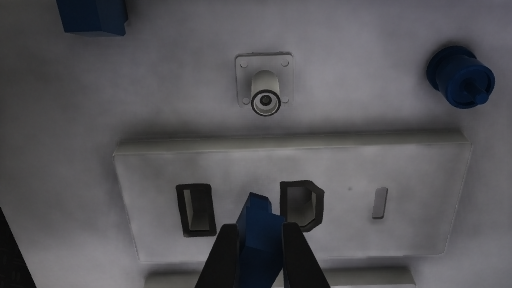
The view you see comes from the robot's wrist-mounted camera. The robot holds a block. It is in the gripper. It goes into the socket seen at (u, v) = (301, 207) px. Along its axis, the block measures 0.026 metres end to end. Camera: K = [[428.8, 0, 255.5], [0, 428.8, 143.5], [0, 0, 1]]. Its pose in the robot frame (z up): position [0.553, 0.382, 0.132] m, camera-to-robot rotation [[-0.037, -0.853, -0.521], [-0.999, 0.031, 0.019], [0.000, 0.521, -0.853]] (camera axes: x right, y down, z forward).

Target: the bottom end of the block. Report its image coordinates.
[252, 214]
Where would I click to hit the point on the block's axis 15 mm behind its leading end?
[252, 248]
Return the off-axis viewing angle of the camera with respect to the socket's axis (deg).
40°
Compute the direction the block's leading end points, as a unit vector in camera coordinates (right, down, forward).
[-0.01, -0.52, 0.86]
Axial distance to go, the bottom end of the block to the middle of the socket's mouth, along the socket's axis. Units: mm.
11 mm
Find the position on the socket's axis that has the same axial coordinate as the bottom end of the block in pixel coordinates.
[304, 229]
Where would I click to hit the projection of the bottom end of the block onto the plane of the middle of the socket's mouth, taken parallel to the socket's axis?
[253, 193]
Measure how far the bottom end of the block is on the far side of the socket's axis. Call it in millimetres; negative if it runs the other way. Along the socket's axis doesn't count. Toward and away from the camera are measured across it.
-8
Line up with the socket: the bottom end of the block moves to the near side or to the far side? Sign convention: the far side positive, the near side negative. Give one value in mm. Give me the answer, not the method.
8
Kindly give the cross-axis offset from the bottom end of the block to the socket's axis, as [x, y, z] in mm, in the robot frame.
[-7.0, -16.7, 0.0]
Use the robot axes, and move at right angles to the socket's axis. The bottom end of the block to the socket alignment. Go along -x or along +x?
-x
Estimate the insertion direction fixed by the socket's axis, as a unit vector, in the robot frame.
[0.00, 0.00, -1.00]
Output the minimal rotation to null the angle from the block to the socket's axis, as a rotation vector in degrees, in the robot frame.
[0, 0, 0]
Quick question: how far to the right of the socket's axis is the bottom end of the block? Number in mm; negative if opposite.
-16
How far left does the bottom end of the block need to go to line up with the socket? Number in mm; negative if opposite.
-16
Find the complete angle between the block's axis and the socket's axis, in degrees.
1°
